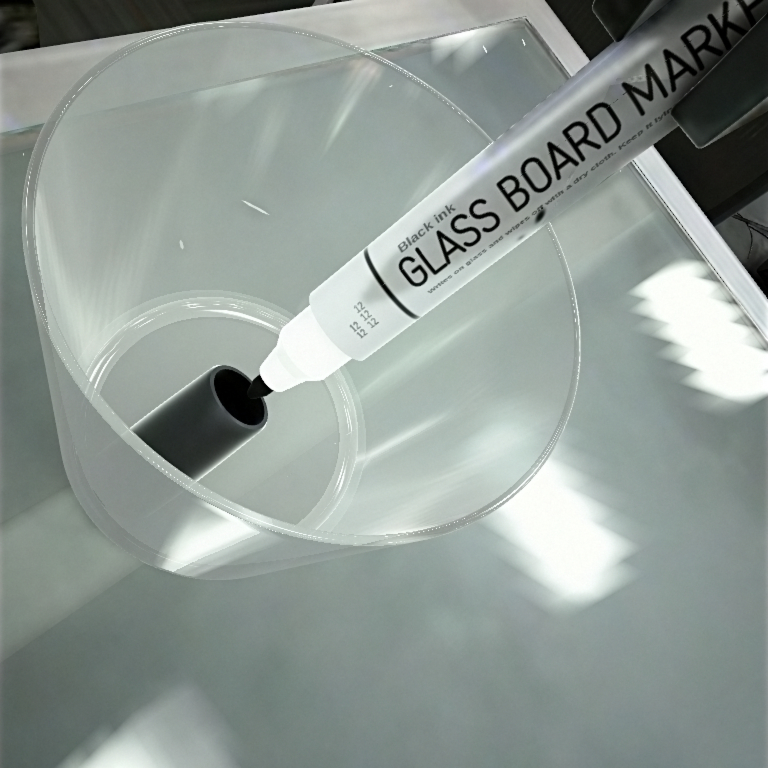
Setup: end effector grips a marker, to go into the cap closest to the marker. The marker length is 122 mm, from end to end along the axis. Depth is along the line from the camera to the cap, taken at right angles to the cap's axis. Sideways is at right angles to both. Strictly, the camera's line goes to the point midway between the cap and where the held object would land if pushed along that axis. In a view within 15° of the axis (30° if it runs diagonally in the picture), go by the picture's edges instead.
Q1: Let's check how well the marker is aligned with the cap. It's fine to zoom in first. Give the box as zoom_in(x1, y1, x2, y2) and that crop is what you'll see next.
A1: zoom_in(180, 280, 370, 470)
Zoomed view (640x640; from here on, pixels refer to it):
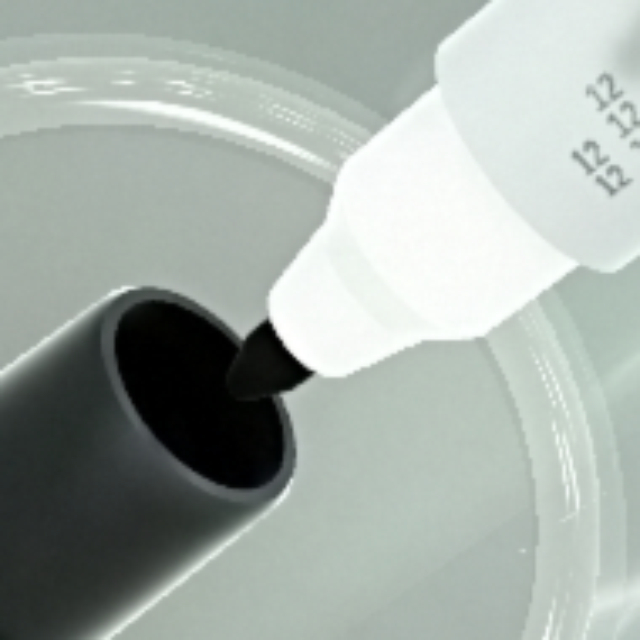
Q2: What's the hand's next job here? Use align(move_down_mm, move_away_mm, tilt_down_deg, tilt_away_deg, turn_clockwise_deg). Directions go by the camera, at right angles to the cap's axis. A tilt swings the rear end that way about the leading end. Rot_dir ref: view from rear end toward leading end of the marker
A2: align(-1.0, 1.5, 1, -1, 0)
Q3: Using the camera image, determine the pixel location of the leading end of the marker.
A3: (233, 391)
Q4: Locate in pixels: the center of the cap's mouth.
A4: (202, 393)
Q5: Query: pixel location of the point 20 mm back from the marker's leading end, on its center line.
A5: (479, 197)
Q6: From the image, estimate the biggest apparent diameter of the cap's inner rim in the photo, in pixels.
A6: 224
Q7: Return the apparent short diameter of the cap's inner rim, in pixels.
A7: 121
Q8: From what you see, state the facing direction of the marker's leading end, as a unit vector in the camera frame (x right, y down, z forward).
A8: [-0.76, 0.55, 0.34]
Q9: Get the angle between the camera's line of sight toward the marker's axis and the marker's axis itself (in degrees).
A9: 59
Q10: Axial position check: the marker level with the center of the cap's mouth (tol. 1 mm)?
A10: No
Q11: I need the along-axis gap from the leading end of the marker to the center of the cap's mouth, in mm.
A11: 2.8
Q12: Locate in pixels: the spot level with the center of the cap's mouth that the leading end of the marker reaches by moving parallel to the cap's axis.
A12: (201, 415)
